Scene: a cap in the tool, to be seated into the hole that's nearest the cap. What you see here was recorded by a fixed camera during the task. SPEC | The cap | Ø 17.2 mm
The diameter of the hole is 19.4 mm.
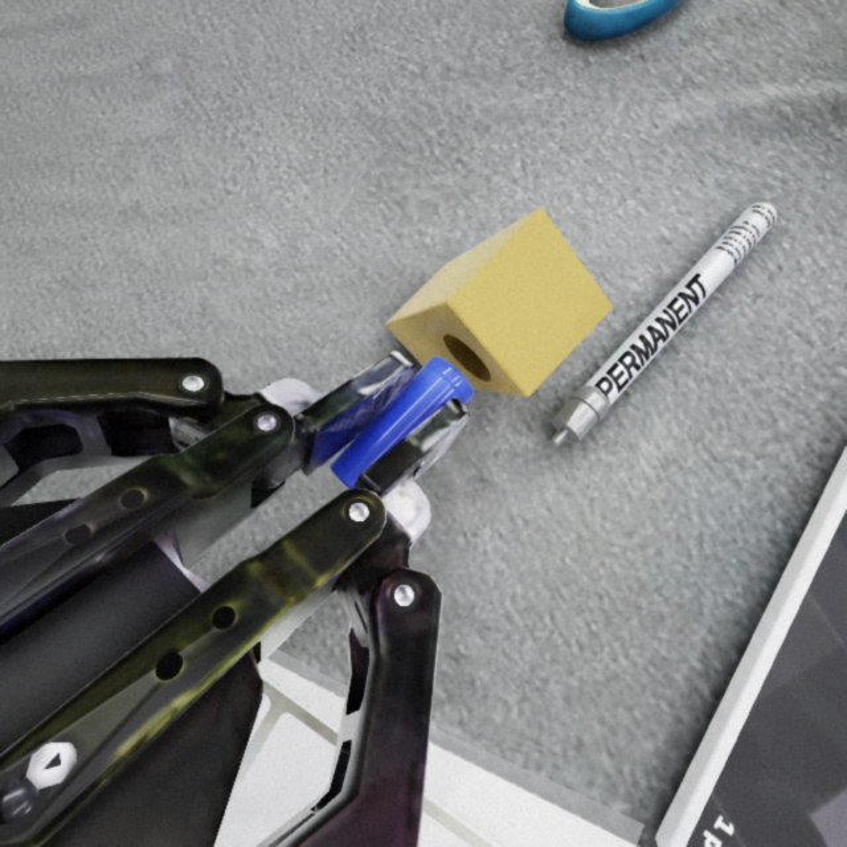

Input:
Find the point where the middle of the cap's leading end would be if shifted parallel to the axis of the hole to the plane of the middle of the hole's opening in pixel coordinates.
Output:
(467, 361)
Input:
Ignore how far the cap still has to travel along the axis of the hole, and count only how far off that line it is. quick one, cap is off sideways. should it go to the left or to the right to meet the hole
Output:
to the left
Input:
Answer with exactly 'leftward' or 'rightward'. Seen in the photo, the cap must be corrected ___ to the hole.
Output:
leftward
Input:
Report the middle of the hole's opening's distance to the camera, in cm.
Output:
14.3 cm
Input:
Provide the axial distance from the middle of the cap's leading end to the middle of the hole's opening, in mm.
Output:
6.0 mm
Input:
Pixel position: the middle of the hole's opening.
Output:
(466, 358)
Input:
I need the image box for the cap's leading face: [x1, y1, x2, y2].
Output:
[433, 354, 475, 395]
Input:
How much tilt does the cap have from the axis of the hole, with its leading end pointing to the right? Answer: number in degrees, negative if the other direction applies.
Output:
0
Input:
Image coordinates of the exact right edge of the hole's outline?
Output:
(489, 381)
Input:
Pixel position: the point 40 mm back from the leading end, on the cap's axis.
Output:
(361, 472)
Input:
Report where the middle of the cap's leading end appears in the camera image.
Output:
(453, 375)
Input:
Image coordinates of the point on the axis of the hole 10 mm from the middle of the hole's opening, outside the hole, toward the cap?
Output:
(443, 381)
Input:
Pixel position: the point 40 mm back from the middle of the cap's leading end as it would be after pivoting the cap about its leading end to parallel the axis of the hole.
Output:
(360, 471)
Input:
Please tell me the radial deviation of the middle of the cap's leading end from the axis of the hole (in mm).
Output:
1.9 mm
